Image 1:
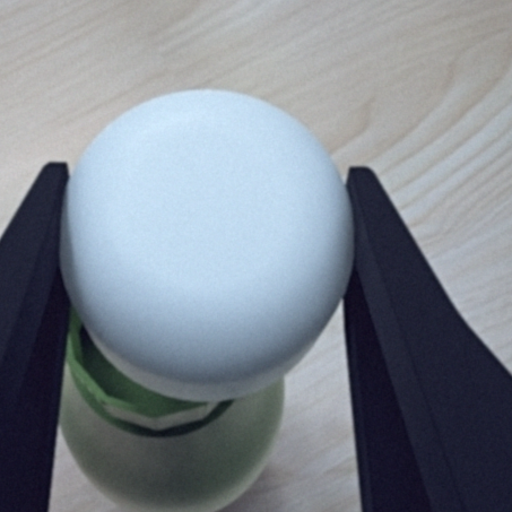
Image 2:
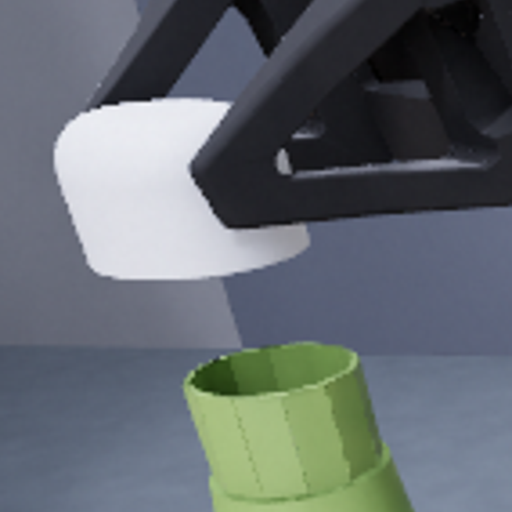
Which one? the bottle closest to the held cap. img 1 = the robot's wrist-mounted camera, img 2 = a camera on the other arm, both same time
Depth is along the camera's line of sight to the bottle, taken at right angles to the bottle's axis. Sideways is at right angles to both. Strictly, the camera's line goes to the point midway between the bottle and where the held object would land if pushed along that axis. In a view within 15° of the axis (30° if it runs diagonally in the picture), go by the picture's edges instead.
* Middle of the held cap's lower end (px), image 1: [204, 263]
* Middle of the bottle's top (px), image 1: [157, 313]
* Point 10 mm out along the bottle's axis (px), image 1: [156, 301]
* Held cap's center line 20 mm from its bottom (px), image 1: [207, 229]
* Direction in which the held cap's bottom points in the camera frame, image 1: [-0.01, 0.42, 0.91]
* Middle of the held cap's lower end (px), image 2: [203, 252]
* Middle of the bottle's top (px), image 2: [273, 369]
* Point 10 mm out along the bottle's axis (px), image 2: [260, 328]
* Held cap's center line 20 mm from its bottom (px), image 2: [174, 159]
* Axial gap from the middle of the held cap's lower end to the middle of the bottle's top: 27.1 mm
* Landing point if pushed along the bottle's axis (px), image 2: [239, 366]
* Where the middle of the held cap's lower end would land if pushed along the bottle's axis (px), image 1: [201, 298]
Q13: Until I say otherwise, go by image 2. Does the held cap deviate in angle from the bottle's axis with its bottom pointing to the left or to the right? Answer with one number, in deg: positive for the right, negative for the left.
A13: 0.1
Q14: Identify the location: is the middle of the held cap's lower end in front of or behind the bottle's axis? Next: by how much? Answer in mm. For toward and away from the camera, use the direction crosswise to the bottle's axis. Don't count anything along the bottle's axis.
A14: Behind, 5.8 mm
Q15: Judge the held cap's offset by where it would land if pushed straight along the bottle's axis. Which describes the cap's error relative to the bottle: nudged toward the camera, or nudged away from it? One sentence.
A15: It's nudged away from the camera.
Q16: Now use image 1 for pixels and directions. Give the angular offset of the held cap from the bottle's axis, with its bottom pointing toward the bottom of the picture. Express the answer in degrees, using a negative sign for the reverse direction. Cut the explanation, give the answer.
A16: 0.1
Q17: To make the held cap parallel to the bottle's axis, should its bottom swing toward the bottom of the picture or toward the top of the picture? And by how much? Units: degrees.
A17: Up, 0.1°
